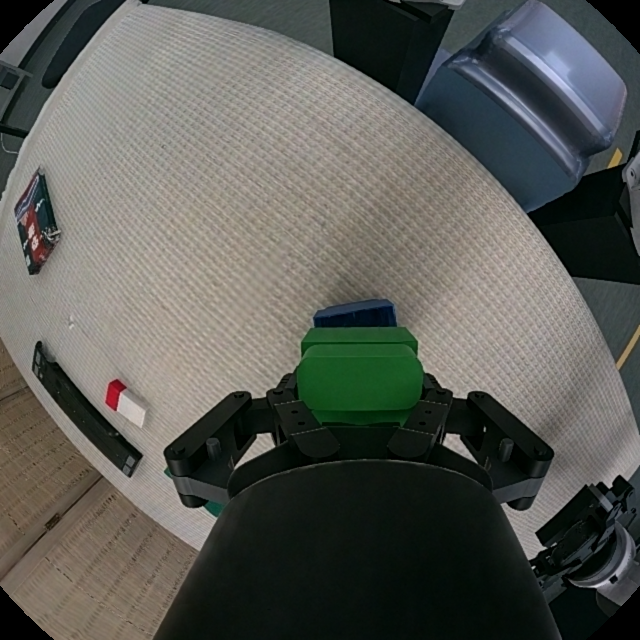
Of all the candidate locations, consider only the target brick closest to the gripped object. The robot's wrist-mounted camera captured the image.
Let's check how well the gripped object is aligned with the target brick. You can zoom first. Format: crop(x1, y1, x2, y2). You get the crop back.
crop(190, 250, 400, 460)
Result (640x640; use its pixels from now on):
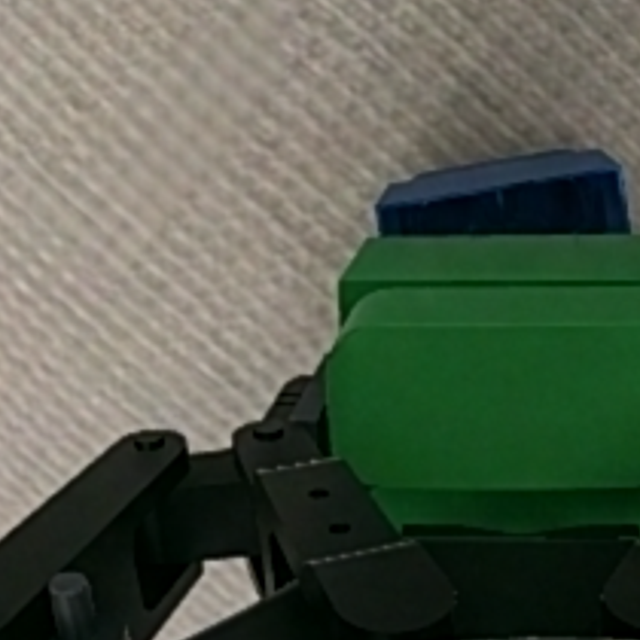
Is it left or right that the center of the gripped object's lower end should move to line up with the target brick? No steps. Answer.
right
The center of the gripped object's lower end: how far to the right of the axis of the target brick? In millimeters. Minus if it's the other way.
-3.5
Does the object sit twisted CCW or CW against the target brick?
It sits twisted 9° CW.
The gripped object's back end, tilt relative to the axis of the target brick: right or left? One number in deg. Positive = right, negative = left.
-1
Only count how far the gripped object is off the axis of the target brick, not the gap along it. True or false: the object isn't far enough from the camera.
False
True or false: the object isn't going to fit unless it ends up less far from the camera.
True
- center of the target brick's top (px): (516, 304)
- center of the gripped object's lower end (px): (511, 373)
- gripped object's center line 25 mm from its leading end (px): (514, 419)
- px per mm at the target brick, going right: 3.9
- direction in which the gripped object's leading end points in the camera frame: [0.11, -0.19, 0.98]
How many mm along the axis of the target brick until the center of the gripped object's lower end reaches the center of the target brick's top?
Can't tell exactly from this far: about 27 to 50 mm. A closer look would help.
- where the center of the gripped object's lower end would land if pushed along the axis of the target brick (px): (506, 328)
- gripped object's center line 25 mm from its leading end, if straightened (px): (517, 419)
